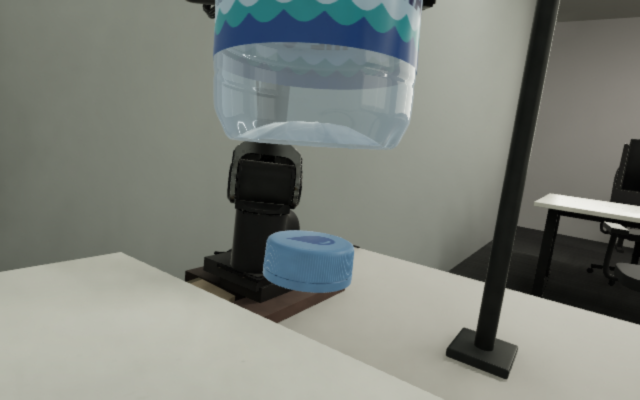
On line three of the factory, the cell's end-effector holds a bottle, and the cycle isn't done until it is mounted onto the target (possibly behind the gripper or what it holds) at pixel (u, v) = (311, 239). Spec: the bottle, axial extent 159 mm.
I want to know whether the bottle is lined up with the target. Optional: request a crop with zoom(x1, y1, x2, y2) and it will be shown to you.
zoom(120, 0, 470, 350)
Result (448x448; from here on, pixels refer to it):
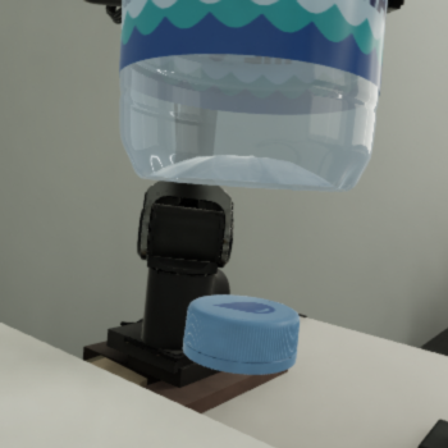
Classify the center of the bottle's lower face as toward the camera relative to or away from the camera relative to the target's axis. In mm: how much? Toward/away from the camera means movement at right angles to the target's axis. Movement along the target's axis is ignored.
Toward, 1.8 mm
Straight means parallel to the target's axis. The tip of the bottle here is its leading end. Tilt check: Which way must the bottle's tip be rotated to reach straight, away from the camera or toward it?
The tip must be rotated 2° away from the camera.
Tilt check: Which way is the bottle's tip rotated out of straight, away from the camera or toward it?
The tip is rotated 2° toward the camera.
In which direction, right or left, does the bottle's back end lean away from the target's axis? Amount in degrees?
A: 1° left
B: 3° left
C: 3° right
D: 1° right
B
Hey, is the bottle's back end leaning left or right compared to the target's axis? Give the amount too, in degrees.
Left, 3°
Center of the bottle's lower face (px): x=244, y=185
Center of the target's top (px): x=245, y=306
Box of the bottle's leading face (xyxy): [134, 176, 354, 192]
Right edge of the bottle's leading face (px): x=352, y=192
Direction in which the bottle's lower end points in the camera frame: [-0.07, 0.99, 0.11]
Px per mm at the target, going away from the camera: 0.9
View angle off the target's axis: 76°
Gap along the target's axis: 32.8 mm
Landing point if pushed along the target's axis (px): x=230, y=306
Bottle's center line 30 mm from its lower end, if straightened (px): x=257, y=66
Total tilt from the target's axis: 3°
